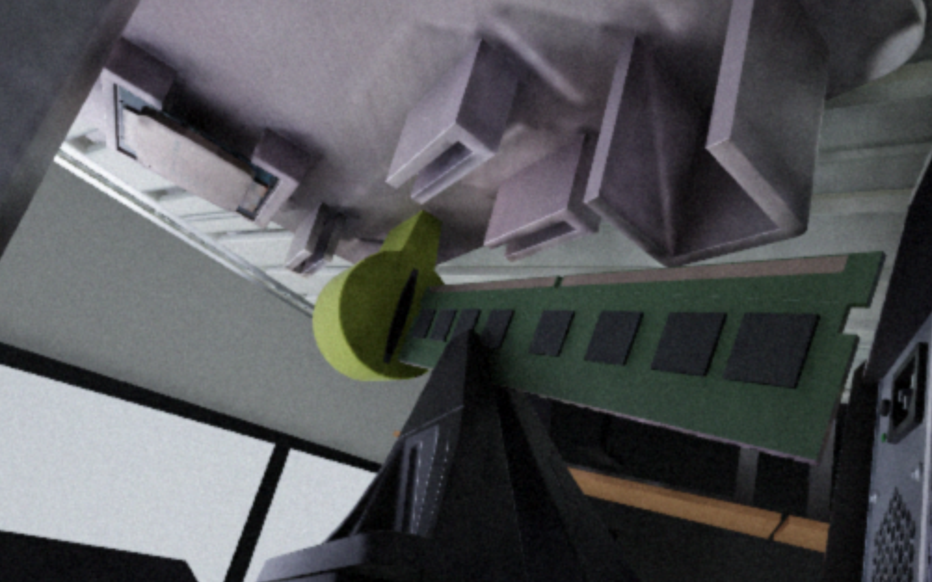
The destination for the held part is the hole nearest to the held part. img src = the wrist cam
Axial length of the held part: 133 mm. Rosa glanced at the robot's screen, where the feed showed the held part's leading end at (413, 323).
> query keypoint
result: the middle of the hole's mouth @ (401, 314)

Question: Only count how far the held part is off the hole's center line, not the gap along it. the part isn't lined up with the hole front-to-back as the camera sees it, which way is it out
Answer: back, away from the camera
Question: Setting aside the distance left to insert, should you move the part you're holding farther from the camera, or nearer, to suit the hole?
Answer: Nearer
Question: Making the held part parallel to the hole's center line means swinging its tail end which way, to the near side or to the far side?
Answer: far side
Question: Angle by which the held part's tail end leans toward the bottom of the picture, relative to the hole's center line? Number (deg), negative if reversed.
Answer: +8
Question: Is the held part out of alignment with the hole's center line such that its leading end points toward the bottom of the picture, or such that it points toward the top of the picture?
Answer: up
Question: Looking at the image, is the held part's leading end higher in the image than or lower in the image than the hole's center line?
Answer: lower
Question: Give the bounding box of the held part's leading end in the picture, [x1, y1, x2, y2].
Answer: [396, 286, 429, 362]
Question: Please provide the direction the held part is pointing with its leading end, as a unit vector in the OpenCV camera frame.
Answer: [-0.48, -0.11, 0.87]
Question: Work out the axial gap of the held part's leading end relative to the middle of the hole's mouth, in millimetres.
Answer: 5
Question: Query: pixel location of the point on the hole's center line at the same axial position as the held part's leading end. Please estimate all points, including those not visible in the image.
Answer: (407, 313)
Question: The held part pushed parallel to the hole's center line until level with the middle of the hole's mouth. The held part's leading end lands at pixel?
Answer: (407, 325)
